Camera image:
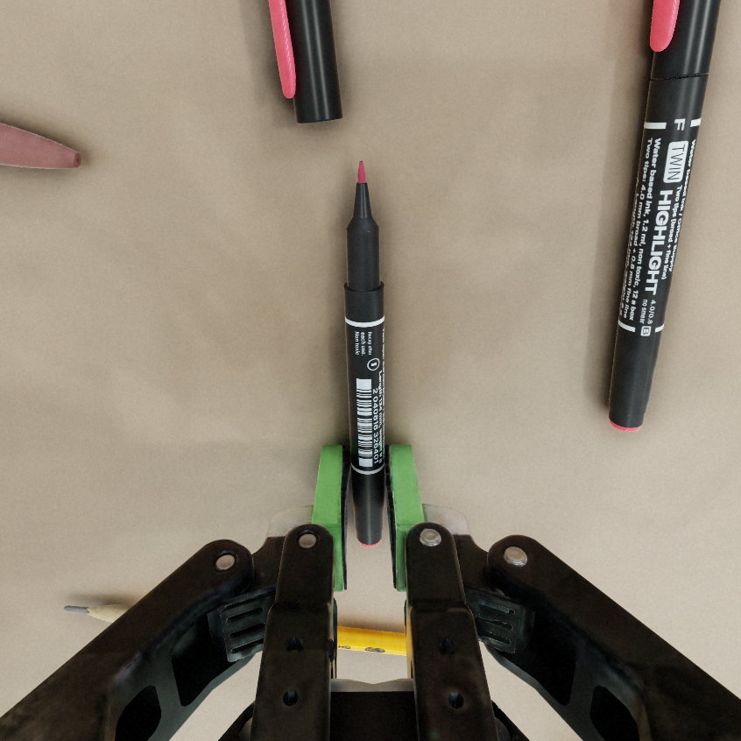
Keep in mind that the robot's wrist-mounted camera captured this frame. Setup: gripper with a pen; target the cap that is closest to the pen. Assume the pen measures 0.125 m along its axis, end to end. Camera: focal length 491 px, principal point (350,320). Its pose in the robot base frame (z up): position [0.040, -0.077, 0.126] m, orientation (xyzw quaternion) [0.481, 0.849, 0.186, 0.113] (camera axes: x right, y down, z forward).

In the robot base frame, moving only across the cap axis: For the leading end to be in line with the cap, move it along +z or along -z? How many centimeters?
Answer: Unclear from this view: probably between 0.30 cm -z and 0.80 cm +z. I'd look again from closer, or from another side.
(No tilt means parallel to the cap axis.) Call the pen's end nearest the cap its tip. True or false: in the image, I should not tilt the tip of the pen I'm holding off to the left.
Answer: False
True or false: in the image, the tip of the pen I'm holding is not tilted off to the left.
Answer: True
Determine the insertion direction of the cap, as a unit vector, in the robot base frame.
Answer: [-0.80, -0.60, 0.00]
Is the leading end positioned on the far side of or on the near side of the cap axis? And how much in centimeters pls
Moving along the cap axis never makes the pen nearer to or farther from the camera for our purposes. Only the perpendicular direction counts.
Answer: Can't tell exactly from this view: probably between 1.00 cm to the near side and 0.70 cm to the far side. I'd look again from closer, or from another side.
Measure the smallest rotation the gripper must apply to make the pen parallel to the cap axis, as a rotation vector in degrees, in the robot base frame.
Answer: [0, 0, 4]
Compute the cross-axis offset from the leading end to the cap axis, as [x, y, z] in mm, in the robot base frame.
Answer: [5.1, -6.8, 1.6]
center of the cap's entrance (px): (320,120)
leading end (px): (361,160)
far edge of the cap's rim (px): (320,119)
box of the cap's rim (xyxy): [301, 118, 338, 123]
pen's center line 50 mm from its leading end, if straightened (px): (378,344)
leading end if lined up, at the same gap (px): (325,165)
